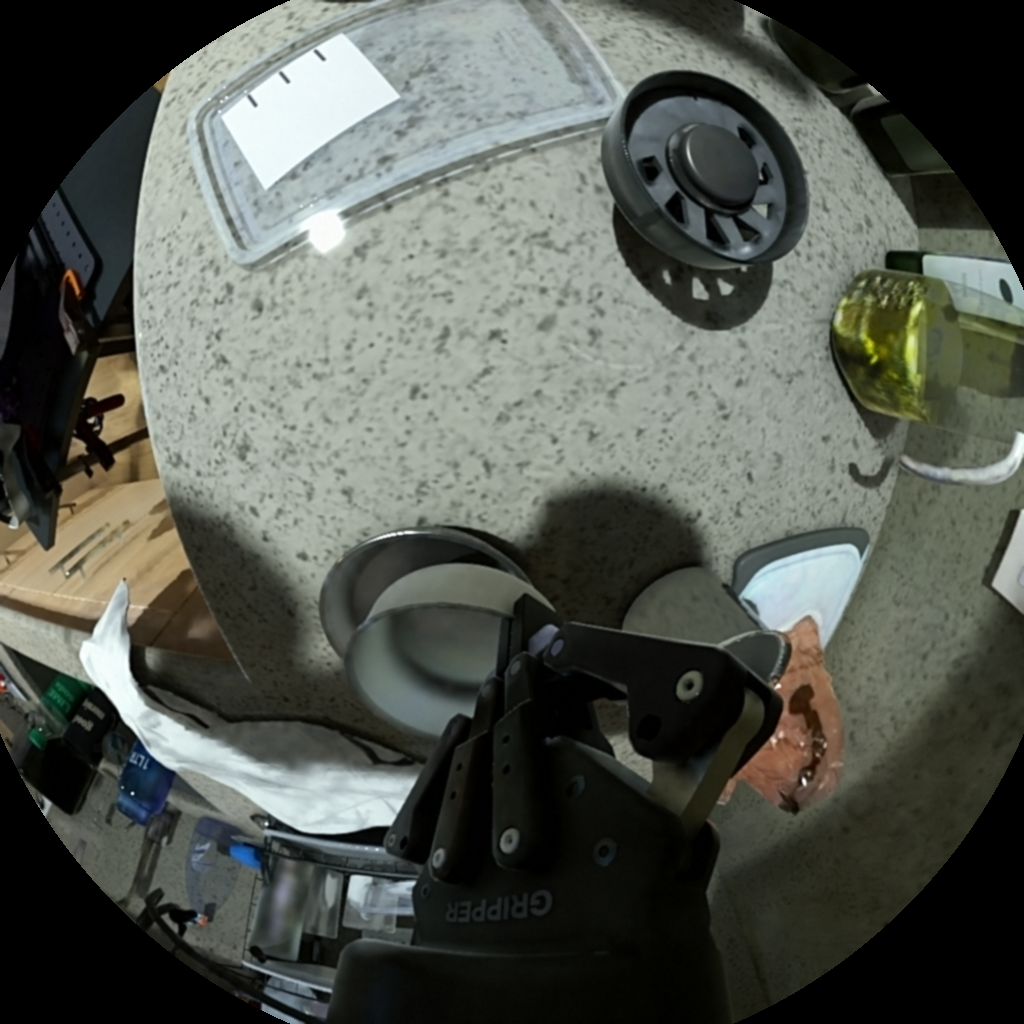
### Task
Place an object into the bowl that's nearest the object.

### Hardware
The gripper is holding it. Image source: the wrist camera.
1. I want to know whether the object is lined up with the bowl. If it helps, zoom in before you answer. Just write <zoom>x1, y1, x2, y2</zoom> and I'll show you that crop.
<zoom>160, 390, 640, 870</zoom>
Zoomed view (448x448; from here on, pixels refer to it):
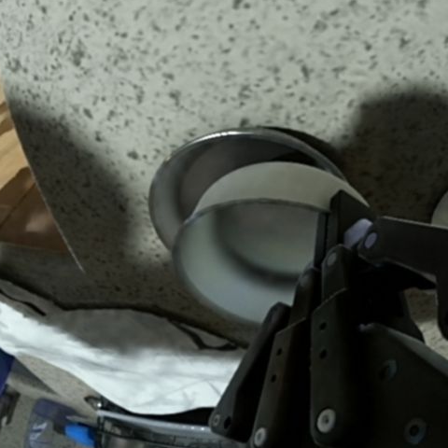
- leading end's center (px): (287, 225)
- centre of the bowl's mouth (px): (250, 225)
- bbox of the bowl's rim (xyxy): [152, 137, 351, 286]
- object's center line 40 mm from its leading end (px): (279, 280)
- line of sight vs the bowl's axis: 43°
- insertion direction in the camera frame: [-0.10, -0.43, 0.90]
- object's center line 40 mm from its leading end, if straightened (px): (289, 279)
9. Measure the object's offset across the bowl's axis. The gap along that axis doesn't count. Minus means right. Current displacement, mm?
-22 mm
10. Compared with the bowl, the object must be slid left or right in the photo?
Left
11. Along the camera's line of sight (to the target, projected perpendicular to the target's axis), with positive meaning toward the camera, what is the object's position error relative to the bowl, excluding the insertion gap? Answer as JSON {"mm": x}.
{"mm": 13}
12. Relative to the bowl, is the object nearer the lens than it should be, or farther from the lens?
Nearer
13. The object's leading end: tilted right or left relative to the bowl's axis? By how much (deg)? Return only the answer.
right, 7°
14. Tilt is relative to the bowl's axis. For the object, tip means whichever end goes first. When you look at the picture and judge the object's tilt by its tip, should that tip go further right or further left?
The tip should go further left.
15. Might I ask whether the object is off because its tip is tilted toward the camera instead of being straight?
Yes
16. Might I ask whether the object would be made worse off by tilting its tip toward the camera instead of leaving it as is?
Yes
